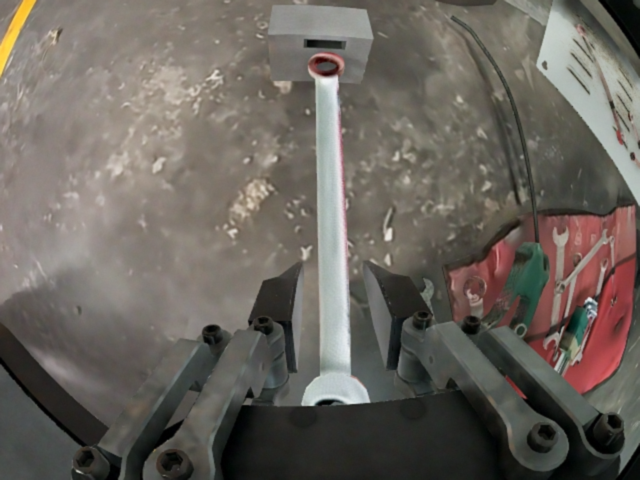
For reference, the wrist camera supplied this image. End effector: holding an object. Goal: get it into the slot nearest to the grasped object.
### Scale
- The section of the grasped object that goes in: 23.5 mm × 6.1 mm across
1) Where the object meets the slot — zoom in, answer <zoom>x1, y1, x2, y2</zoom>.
<zoom>260, 20, 390, 150</zoom>
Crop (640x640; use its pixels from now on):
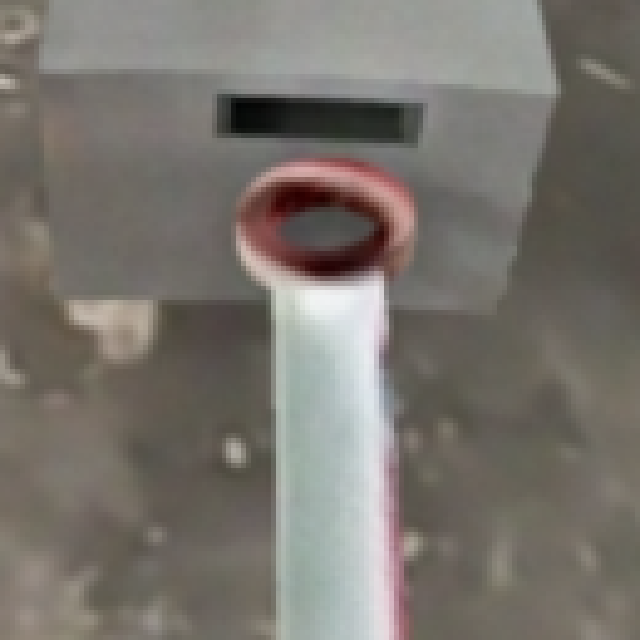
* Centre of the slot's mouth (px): (319, 118)
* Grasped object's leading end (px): (322, 173)
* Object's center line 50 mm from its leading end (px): (336, 439)
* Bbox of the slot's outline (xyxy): [229, 97, 410, 142]
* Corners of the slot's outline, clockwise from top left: (231, 97), (410, 106), (403, 142), (229, 133)
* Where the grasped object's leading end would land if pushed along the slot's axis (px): (321, 149)
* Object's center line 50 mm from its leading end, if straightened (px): (336, 437)
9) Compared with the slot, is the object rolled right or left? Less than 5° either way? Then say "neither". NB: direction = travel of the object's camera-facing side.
Left
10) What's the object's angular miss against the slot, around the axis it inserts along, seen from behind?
7 degrees counterclockwise
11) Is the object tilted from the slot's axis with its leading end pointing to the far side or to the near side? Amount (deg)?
0°
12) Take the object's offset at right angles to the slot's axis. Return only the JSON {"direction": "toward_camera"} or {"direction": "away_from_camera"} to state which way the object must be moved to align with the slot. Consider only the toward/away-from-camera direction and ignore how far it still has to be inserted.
{"direction": "toward_camera"}
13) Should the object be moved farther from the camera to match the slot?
No
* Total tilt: 0°
